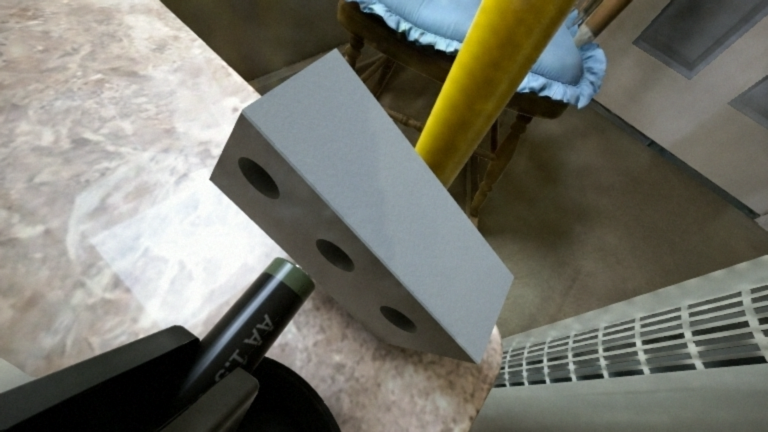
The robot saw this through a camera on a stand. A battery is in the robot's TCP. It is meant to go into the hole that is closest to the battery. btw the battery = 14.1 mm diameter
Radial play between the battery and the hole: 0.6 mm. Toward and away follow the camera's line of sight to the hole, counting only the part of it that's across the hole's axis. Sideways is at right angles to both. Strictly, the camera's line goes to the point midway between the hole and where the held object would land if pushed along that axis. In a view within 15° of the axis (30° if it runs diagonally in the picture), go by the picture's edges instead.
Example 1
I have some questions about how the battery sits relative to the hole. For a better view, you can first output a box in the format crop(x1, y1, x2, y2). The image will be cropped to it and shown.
crop(80, 112, 400, 432)
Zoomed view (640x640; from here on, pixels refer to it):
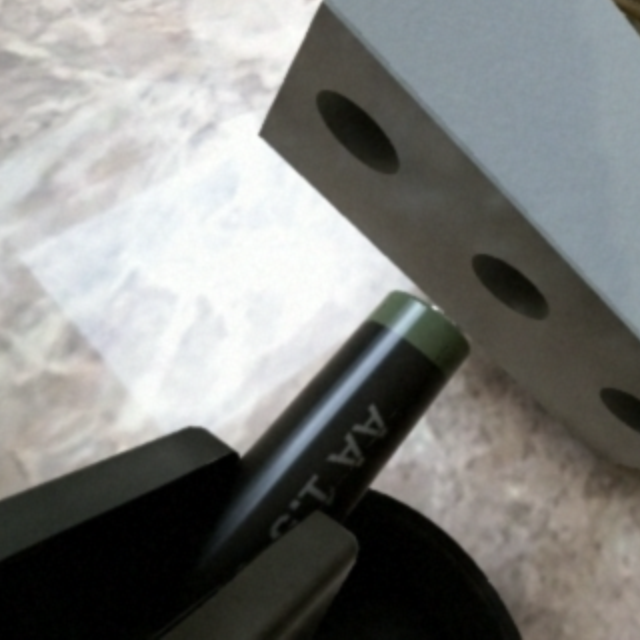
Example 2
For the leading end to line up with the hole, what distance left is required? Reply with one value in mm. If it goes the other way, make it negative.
-5.7
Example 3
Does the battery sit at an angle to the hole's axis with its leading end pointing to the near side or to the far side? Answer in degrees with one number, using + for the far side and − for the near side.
-1
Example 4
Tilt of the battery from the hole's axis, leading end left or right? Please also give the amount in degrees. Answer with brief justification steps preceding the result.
Leading end at x=437, y=315
30 mm back along its center line: x=272, y=514
If it were straight, that would be at x=265, y=510
The difference has a component of 7.3 px right
At about 8.61 px/mm, that's 7.3 / 8.61 = 0.8 mm
Its tail end leans asin(0.8 / 30) = 2° that way, so its leading end points left
So: Left, 2°
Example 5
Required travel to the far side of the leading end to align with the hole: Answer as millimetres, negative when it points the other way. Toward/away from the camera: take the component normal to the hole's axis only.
5.9
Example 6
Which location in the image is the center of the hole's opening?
x=509, y=287
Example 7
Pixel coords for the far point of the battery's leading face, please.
x=430, y=324
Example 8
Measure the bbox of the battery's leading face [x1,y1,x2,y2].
[397, 282, 477, 346]
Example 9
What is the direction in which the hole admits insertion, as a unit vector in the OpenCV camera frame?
[0.52, -0.67, 0.53]
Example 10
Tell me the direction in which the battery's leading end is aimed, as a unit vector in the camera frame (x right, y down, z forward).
[0.51, -0.70, 0.51]
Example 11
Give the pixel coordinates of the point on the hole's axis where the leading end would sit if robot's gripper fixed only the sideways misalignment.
x=460, y=348
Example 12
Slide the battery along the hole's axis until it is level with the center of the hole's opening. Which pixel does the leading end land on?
x=490, y=253
